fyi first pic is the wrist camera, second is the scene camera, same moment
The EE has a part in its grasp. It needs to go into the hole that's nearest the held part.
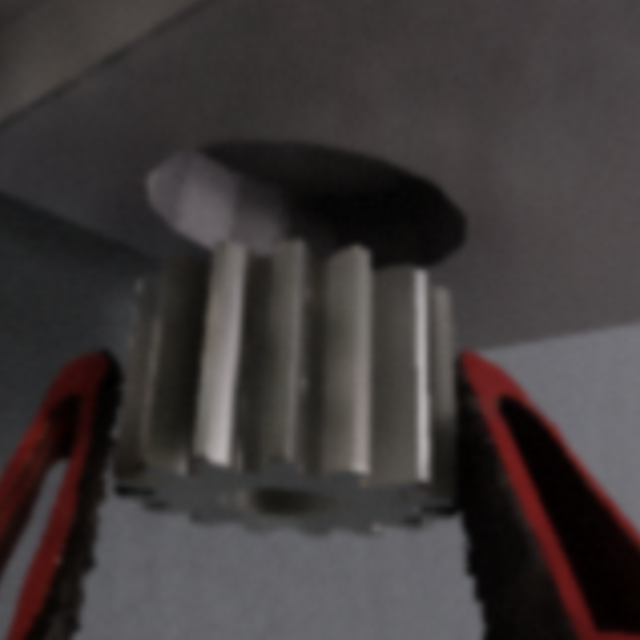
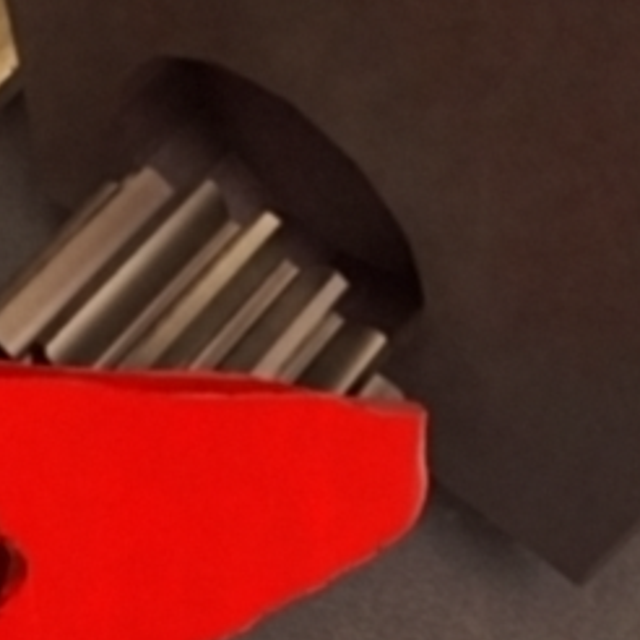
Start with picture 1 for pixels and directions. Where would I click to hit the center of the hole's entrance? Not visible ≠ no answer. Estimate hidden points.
(304, 216)
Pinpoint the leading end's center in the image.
(294, 302)
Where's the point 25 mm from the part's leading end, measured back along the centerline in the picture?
(284, 500)
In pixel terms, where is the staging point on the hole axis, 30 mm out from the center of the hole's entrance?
(272, 450)
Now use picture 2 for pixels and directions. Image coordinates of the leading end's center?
(243, 316)
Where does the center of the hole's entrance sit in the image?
(264, 212)
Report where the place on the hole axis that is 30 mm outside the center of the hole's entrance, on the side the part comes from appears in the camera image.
(83, 401)
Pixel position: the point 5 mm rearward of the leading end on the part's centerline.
(217, 346)
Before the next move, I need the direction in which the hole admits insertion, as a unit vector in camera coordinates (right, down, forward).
[0.65, -0.71, 0.26]
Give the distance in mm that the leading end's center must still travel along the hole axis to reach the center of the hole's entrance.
9 mm
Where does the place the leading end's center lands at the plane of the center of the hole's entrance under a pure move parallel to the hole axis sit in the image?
(294, 261)
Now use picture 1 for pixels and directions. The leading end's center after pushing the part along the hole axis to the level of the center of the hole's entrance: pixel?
(303, 237)
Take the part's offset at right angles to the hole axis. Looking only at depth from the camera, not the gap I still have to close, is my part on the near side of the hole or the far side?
It's on the far side.
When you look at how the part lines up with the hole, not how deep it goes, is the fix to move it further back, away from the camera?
No
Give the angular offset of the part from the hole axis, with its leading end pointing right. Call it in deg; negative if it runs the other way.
-5
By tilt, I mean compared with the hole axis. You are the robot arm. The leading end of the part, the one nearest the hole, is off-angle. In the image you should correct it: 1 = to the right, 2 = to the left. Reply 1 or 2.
1
